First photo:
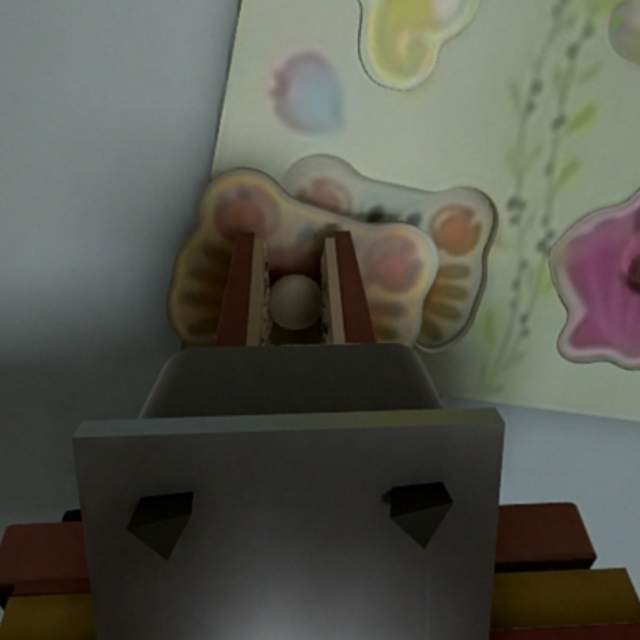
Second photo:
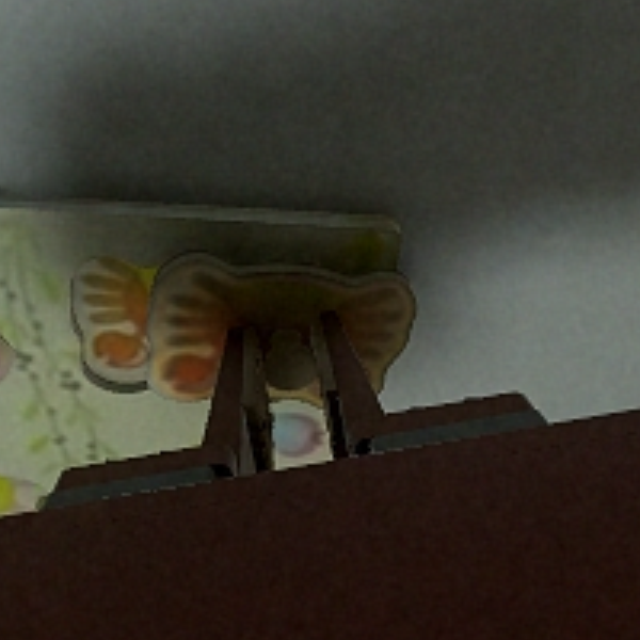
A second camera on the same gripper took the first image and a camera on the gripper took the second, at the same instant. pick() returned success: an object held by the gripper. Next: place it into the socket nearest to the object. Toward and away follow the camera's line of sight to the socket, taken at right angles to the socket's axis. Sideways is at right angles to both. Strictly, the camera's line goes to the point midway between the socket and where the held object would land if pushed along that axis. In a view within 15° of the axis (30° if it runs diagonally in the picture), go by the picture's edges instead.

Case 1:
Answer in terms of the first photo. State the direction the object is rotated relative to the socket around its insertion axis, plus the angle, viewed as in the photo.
clockwise, 6°

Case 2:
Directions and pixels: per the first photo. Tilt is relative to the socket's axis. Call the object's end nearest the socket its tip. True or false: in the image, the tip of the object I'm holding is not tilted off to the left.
True

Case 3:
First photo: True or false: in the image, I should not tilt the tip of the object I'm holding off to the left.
False

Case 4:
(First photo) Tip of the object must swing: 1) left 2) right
1

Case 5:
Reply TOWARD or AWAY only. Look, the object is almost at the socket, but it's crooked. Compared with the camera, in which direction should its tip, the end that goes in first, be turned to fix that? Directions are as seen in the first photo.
TOWARD

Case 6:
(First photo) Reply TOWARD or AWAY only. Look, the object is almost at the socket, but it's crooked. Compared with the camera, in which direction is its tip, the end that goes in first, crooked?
AWAY

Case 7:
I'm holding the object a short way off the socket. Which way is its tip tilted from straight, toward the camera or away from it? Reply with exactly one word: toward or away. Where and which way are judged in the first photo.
away

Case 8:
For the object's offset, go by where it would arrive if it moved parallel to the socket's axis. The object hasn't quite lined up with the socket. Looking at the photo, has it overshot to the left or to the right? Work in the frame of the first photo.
It has overshot to the left.

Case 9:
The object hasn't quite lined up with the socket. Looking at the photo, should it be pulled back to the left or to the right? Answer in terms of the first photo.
It should be pulled back to the right.

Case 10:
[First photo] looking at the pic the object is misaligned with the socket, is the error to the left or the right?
to the left
